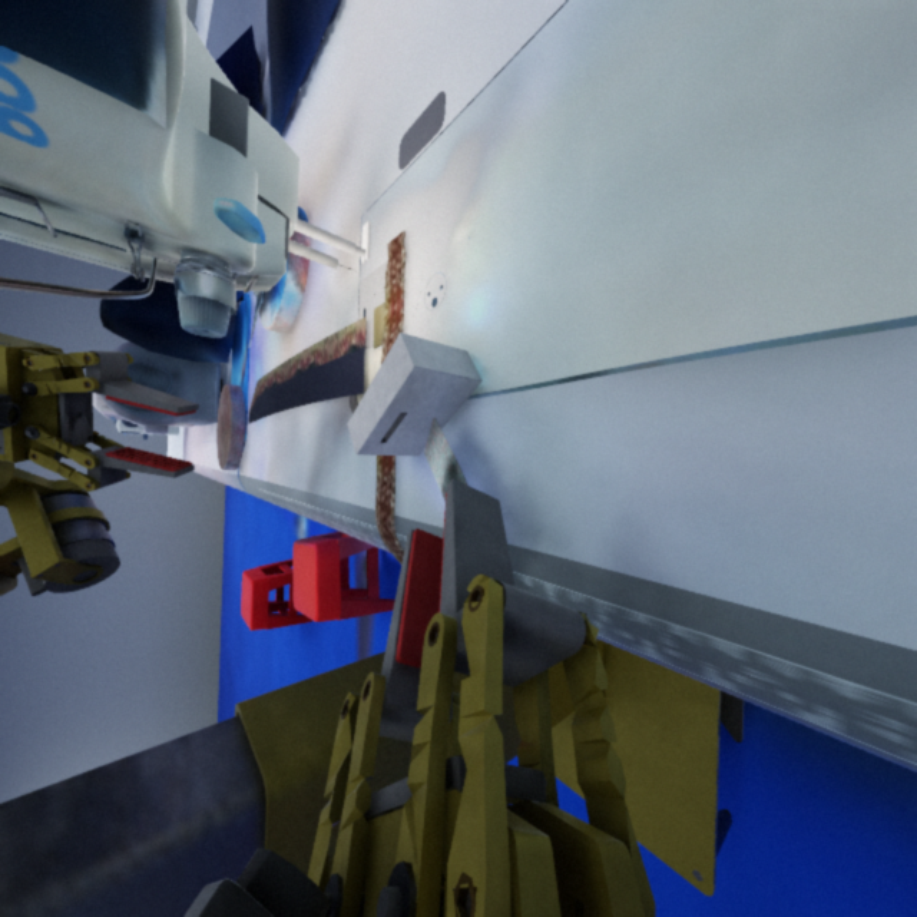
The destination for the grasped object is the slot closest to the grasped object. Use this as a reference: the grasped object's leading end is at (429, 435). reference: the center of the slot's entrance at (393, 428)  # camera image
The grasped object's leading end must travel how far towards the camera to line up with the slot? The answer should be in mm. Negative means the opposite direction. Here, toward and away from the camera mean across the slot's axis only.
-1
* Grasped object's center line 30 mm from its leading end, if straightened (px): (447, 482)
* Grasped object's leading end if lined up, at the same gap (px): (399, 447)
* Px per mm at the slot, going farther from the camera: 1.0
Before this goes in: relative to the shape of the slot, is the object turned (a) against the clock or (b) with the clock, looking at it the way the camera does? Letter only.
a
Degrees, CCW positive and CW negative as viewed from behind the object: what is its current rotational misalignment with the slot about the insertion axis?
14°
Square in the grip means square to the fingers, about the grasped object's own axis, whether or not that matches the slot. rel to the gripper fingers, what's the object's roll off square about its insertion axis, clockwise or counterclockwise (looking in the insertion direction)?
counterclockwise
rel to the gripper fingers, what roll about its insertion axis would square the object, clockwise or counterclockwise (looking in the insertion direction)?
clockwise
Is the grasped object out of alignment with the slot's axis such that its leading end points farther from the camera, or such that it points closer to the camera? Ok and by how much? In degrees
Farther, 14 deg
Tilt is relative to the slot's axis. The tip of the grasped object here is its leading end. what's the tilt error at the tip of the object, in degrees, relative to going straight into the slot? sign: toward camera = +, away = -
-14°
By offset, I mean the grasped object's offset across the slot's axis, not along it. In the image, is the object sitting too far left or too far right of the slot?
Right
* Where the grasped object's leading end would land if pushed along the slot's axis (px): (422, 417)
